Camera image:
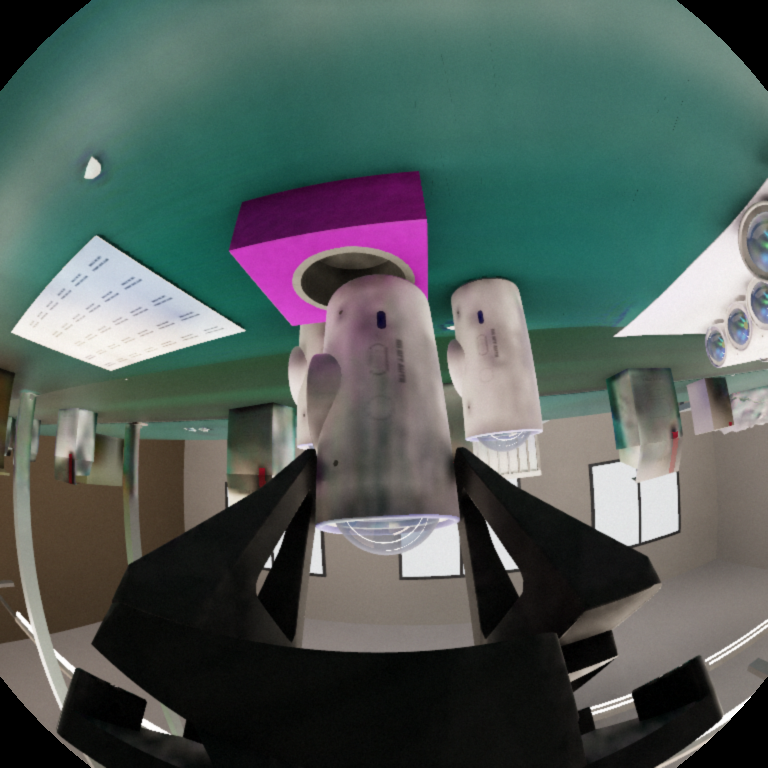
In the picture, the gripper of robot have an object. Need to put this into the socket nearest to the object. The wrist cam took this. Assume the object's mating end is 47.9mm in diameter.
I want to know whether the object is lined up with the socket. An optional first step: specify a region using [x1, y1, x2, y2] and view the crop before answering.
[140, 160, 590, 610]
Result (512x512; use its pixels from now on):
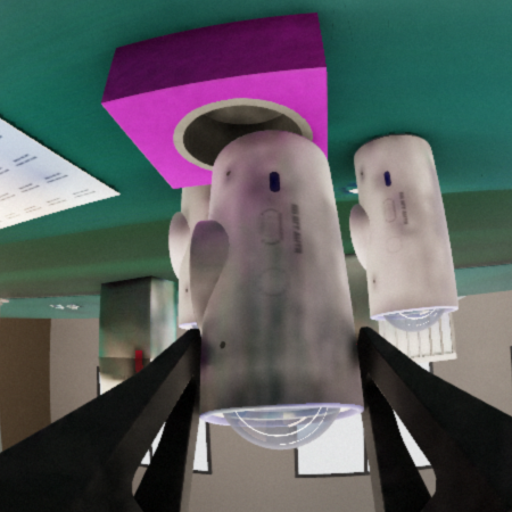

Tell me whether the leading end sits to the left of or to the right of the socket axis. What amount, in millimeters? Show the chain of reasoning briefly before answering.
Leading end at (270, 172), socket at (242, 142)
Gap along the axis ≈ 10.7 mm
Pushed straight in, it lands at (270, 150)
Its miss has a component of 27.0 px to the right
Scale that way ≈ 2.41 px/mm
Offset = 27.0 / 2.41 = 11.2 mm
Final answer: 11.2 mm right

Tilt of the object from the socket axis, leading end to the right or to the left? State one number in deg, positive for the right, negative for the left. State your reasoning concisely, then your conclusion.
Leading end at (270, 172)
50 mm back along its center line: (275, 280)
If it were straight, that would be at (275, 293)
The difference has a component of 0.8 px to the left
At about 2.82 px/mm, that's 0.8 / 2.82 = 0.3 mm
Its tail end leans asin(0.3 / 50) = 0° that way
Final answer: 0

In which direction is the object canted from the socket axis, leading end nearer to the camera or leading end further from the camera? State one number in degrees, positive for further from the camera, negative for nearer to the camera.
+16

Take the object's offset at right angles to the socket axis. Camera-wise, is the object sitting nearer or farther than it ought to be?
farther

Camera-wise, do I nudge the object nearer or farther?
nearer
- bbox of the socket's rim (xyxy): [183, 105, 302, 170]
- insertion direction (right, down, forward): [-0.04, -0.96, 0.27]
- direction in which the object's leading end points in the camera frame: [-0.04, -0.85, 0.52]
